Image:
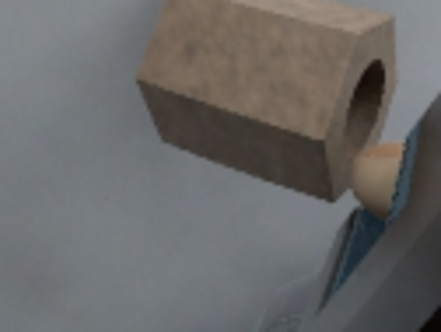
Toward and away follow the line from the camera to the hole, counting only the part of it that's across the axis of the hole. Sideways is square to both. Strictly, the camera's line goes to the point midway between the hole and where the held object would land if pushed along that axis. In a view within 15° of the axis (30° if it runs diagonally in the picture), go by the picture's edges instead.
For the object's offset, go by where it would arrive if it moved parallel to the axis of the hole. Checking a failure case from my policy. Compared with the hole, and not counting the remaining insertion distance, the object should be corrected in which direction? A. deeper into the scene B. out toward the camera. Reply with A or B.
A
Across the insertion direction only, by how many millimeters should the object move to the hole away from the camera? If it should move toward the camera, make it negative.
+7.3 mm
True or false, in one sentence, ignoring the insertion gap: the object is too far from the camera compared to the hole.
False, it is not too far from the camera.
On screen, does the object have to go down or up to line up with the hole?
Up
